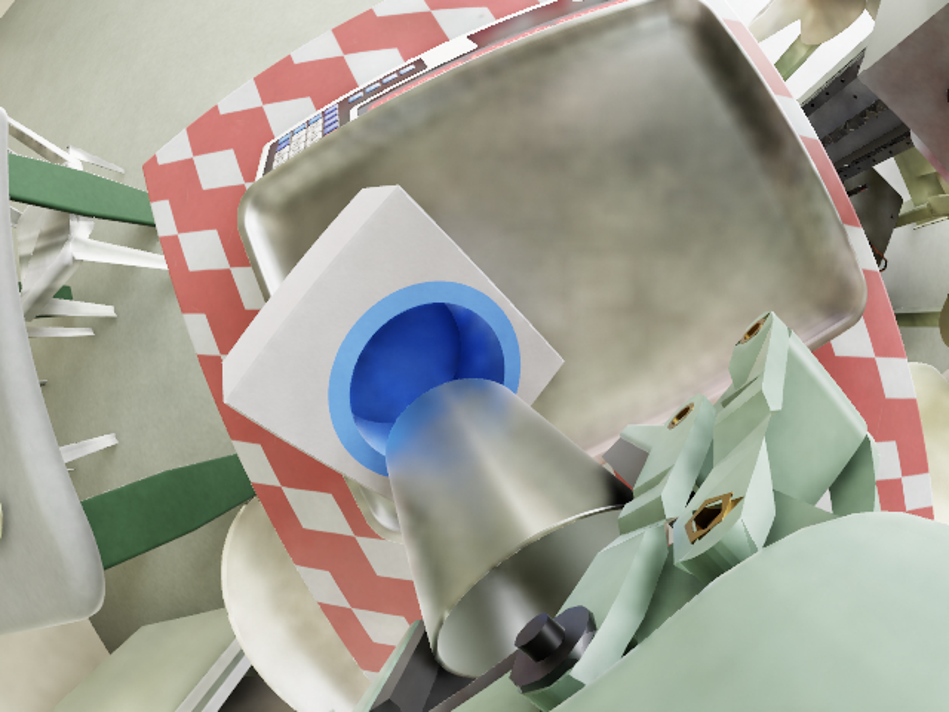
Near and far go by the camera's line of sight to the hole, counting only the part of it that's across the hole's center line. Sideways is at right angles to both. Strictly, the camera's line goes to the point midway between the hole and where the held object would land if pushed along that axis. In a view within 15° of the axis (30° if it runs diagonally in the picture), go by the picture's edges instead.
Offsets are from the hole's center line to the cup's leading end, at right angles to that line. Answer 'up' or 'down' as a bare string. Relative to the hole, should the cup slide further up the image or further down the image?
up
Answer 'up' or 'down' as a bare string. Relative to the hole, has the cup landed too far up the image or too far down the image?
down
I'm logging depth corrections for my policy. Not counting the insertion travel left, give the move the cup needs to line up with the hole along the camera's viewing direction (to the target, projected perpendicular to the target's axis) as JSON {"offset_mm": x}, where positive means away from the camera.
{"offset_mm": -15.8}
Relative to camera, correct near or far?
Near
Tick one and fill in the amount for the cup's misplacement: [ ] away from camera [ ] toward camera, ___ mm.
Away from camera, 15.8 mm
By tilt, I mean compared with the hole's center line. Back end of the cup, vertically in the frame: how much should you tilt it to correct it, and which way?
10°, up
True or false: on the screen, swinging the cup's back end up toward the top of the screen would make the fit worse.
False
